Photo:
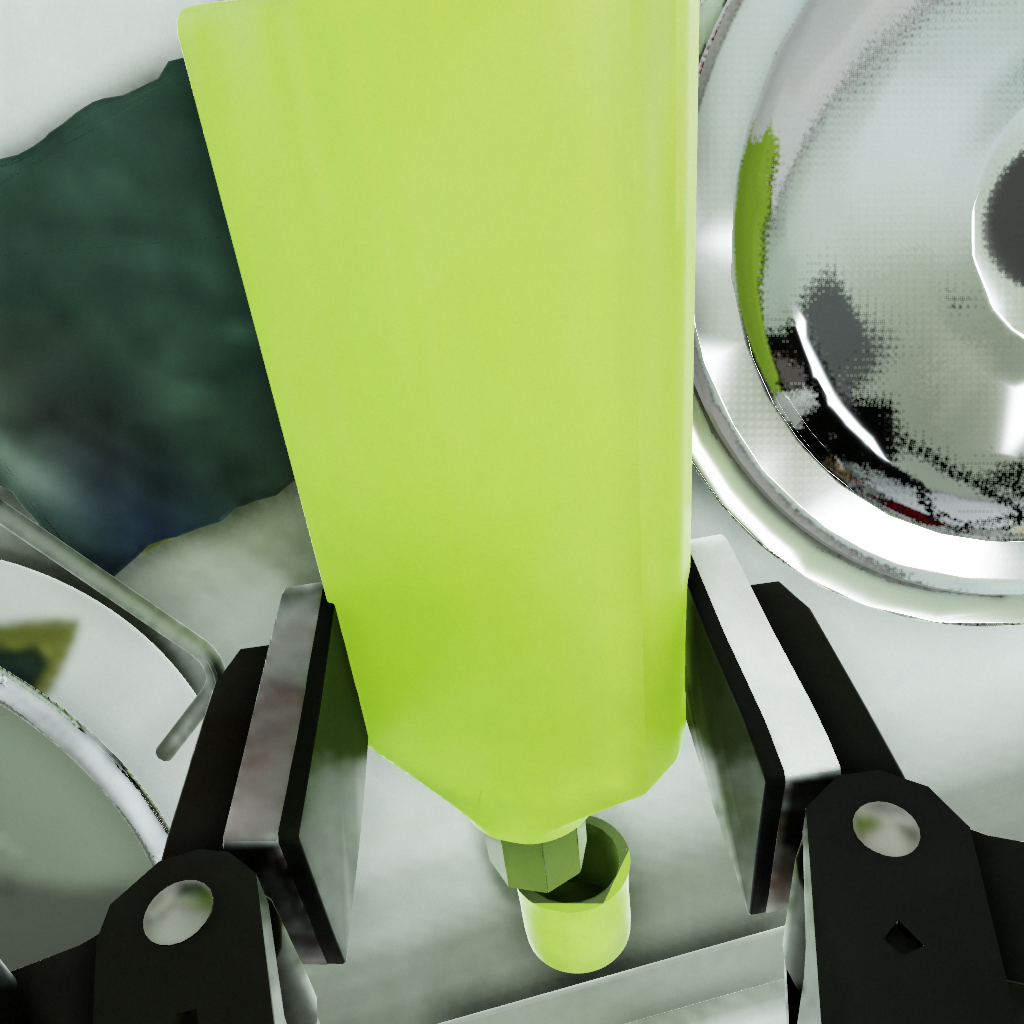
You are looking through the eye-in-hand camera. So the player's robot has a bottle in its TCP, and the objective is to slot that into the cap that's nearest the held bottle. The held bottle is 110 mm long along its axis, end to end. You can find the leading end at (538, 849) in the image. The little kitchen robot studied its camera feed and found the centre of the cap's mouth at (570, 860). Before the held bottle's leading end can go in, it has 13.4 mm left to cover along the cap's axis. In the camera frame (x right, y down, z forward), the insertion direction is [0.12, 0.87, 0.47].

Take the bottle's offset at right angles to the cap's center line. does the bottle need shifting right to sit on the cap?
yes

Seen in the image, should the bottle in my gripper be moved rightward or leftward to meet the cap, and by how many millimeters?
Rightward, 5 mm

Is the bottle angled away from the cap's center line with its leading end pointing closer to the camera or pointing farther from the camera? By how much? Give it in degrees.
4 degrees farther

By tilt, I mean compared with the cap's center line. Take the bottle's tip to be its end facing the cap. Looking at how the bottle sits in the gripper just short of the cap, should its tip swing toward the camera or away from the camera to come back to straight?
Its tip should swing 4° toward the camera.

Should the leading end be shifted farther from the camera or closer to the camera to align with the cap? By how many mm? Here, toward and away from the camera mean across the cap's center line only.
8 mm farther

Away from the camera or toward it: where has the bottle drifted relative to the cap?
Toward it

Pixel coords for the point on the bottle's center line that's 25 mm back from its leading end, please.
(523, 729)

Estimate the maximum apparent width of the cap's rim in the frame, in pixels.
99

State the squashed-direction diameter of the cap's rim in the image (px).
81

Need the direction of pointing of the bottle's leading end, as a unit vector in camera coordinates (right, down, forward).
[0.10, 0.84, 0.53]

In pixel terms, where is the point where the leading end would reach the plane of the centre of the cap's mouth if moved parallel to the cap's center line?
(547, 909)

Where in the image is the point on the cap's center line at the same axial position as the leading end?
(562, 801)
